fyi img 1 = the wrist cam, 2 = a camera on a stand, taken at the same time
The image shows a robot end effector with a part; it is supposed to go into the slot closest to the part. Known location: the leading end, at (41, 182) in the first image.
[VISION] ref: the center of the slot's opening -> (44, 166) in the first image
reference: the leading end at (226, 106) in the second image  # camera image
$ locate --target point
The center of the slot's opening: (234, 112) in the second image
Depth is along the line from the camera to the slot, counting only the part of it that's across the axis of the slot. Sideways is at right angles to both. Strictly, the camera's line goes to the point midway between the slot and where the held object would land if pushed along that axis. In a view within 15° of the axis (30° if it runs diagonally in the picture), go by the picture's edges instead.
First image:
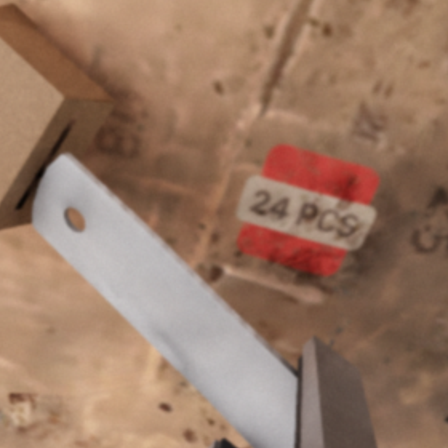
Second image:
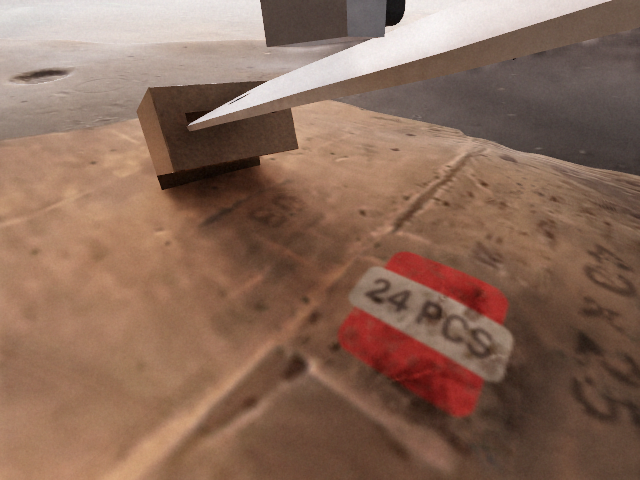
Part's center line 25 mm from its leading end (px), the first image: (101, 241)
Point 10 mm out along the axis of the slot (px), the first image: (66, 188)
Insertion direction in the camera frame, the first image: [-0.70, -0.63, 0.33]
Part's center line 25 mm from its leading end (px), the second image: (254, 96)
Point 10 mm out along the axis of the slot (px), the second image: (244, 107)
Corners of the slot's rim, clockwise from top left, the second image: (184, 112), (274, 103), (276, 112), (187, 122)
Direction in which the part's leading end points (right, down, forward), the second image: [-0.55, -0.23, 0.81]
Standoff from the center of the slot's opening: 0.32 cm
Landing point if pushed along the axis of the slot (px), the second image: (223, 108)
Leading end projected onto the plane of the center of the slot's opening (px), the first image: (34, 175)
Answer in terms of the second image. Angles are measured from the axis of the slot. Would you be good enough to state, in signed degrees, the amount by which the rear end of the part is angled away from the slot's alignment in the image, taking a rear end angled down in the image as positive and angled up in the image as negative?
+4°
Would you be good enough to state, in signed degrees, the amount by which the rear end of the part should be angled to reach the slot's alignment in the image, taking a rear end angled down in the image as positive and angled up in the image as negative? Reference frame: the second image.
-4°
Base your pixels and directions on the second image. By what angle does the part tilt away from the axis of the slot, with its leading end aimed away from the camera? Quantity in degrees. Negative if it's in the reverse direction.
4
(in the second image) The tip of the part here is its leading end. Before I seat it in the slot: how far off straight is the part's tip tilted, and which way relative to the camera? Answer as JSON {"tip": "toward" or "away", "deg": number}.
{"tip": "away", "deg": 4}
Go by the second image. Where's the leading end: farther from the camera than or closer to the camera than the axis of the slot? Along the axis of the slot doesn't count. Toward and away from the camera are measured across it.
Closer
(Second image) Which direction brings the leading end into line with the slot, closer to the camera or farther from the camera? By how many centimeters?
0.26 cm farther
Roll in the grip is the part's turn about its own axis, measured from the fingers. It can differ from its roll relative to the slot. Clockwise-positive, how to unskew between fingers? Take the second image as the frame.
+20°
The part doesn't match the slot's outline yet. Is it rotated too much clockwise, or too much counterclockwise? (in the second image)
It's rotated too much counterclockwise.
